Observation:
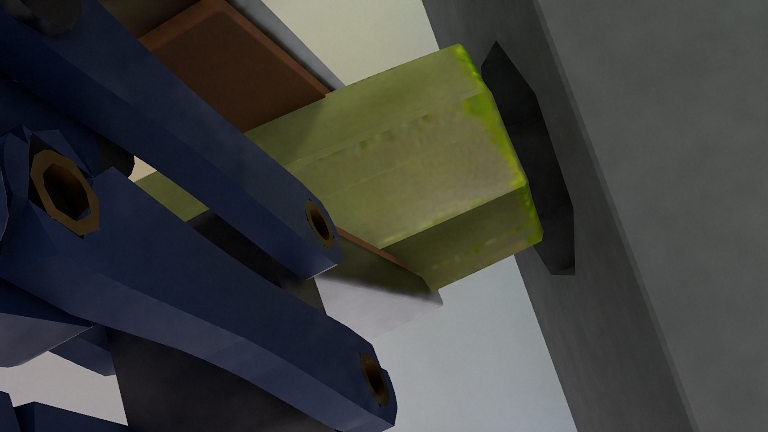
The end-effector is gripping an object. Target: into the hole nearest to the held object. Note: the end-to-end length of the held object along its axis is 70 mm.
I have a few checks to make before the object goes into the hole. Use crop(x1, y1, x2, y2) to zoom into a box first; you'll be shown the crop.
crop(240, 0, 640, 400)
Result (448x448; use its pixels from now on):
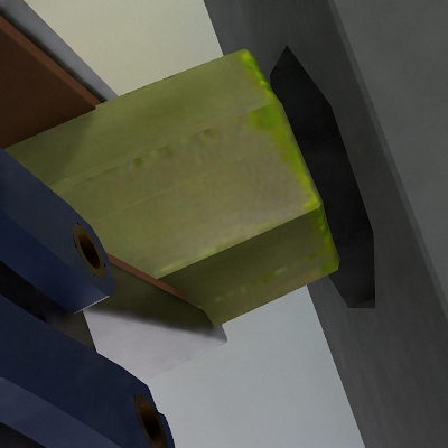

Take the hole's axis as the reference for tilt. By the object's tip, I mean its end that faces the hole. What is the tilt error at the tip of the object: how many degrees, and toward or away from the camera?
8° toward the camera

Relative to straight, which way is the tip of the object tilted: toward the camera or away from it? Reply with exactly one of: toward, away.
toward

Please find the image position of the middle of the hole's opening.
[316, 181]

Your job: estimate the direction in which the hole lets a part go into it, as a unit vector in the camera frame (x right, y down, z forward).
[0.94, -0.32, 0.08]

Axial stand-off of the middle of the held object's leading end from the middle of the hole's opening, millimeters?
3.3 mm

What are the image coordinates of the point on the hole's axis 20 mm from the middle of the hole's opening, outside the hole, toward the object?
[203, 220]

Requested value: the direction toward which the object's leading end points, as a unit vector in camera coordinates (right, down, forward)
[0.92, -0.39, -0.07]

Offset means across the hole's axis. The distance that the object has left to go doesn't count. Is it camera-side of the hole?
Yes.

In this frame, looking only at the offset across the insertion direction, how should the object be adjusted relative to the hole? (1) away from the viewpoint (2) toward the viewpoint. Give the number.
1

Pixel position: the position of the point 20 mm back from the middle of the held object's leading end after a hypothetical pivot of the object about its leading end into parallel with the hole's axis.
[176, 198]

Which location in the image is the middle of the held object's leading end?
[293, 159]

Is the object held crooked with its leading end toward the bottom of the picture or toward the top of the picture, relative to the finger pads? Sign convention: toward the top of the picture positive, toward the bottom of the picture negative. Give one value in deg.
0

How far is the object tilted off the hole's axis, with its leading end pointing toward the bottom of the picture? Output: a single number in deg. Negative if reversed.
-4

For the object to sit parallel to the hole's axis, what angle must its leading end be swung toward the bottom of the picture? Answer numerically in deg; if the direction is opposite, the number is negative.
4

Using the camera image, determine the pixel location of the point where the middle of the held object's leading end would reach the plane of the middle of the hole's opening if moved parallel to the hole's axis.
[311, 152]

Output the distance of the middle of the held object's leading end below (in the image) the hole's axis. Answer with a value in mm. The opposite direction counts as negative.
-4.7

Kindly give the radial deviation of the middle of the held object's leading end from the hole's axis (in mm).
5.5

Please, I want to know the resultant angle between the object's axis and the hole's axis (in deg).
9
